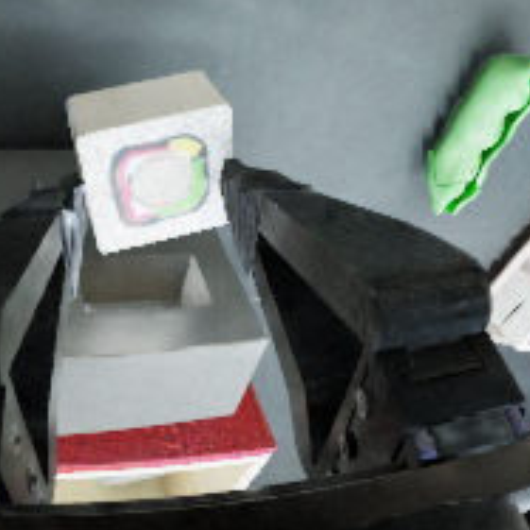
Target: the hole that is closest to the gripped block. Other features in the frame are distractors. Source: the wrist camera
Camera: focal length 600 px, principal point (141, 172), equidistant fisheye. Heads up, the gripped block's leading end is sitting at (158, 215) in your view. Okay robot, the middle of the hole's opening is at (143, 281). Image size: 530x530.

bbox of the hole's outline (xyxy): [73, 252, 214, 314]
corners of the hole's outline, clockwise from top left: (73, 257), (192, 252), (214, 304), (86, 314)

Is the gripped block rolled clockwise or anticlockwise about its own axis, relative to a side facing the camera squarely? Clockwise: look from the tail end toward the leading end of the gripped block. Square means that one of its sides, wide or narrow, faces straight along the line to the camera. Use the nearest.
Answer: anticlockwise

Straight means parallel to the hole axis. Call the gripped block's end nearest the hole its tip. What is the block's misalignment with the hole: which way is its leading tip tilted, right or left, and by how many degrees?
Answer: Right, 14 degrees

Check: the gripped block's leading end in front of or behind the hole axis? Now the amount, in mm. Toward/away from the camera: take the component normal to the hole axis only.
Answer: 0.1 mm in front
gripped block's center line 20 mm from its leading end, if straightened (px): (171, 155)

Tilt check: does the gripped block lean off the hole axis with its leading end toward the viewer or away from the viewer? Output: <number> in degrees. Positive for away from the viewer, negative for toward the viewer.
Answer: 3

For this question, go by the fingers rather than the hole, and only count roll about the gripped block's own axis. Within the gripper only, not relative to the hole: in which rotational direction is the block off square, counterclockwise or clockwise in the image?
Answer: Counterclockwise

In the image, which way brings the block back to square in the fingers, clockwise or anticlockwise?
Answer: clockwise
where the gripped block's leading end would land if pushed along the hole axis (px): (143, 281)
